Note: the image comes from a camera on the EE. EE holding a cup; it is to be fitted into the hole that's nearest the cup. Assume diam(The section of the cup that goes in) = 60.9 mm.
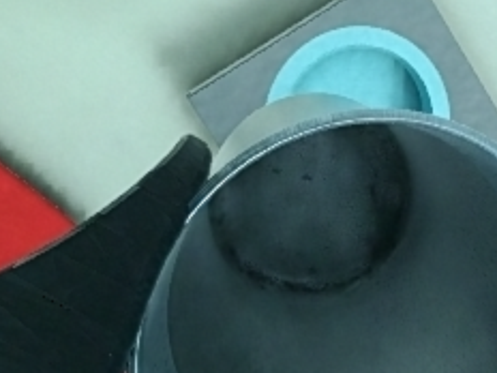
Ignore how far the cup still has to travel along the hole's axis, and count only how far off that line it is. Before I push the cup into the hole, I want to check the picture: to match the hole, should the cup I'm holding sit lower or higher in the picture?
higher
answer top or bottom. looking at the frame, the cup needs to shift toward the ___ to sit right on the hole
top
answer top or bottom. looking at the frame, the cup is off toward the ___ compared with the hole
bottom
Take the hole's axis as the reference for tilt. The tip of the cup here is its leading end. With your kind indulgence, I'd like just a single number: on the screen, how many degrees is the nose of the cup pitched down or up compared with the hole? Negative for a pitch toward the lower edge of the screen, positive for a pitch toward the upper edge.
+3°
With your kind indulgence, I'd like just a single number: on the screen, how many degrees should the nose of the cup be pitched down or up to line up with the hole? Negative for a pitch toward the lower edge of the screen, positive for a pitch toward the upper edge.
-3°
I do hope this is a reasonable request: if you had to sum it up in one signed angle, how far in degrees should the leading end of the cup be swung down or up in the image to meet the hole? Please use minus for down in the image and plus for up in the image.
-3°
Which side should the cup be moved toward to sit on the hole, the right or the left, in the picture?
right
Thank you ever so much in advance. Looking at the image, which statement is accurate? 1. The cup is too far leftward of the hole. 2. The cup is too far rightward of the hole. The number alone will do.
1
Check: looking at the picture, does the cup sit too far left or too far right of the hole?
Too far left
